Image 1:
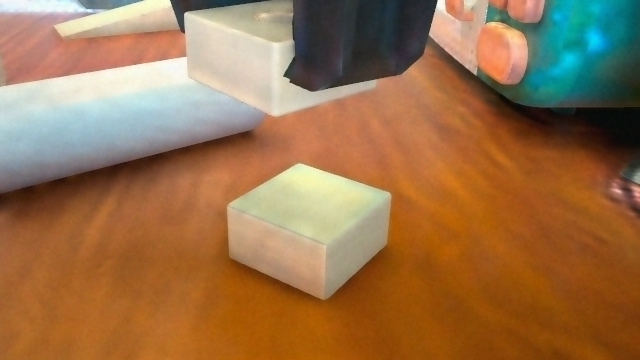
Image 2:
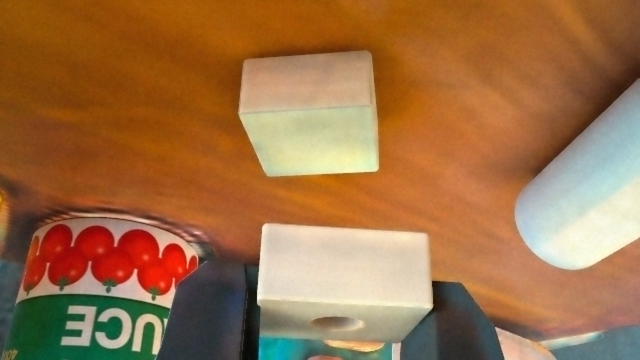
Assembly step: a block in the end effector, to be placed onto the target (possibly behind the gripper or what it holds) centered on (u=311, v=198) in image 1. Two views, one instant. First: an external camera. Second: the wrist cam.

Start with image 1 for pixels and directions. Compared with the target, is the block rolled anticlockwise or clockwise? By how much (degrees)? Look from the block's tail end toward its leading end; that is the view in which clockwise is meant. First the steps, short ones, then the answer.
Across its leading end, its midline runs from (226, 96) to (329, 71)
Matched to the target, that would run from (237, 100) to (318, 68)
So it's rolled about 12° clockwise
Answer: 12 degrees clockwise

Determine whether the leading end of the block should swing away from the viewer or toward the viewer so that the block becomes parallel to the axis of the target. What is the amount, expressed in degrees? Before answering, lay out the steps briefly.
If it were straight, the block would be seen about 72° from end-on
It's seen about 72° from end-on
Its tail end leans 72 - 72 = 0°
Answer: 0 degrees

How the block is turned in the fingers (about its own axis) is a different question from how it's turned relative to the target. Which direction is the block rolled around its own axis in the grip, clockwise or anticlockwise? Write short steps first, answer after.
Across its leading end, its midline runs from (226, 96) to (329, 71)
Square in the fingers, that would run from (225, 95) to (331, 72)
So it's rolled about 3° anticlockwise
Answer: anticlockwise

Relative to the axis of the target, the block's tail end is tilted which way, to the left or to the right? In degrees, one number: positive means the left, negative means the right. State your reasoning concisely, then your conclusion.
Leading end at (281, 83)
10 mm back along its center line: (281, 38)
If it were straight, that would be at (281, 38)
The difference has a component of 0.3 px to the right
At about 4.66 px/mm, that's 0.3 / 4.66 = 0.1 mm
Its tail end leans asin(0.1 / 10) = 1° that way, so its leading end points to the left
Answer: -1

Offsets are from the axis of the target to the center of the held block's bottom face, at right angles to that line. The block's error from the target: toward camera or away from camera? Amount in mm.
Away from camera, 0.6 mm.

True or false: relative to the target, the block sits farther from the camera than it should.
True

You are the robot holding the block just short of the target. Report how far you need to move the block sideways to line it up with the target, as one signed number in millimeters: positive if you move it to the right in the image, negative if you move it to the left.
+7.4 mm

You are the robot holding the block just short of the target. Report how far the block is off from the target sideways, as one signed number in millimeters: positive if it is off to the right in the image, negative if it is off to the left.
-7.4 mm
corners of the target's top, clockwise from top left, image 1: (223, 204), (298, 161), (394, 192), (327, 245)
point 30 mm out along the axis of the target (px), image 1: (314, 79)
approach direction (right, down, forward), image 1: [-0.03, 0.89, 0.46]
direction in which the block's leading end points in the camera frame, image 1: [-0.04, 0.89, 0.46]
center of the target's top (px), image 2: (313, 145)
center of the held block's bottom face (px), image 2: (338, 254)
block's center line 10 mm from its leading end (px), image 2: (337, 301)
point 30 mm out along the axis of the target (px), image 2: (310, 267)
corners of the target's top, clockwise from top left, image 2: (236, 113), (373, 105), (379, 173), (265, 178)
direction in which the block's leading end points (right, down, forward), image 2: [0.03, -0.89, 0.46]
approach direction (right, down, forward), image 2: [0.02, -0.89, 0.46]
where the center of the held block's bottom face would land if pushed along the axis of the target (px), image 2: (338, 135)
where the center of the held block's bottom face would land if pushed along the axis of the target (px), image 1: (281, 196)

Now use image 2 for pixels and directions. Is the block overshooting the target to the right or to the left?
right

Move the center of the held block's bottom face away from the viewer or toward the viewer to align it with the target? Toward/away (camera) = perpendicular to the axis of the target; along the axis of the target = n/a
away
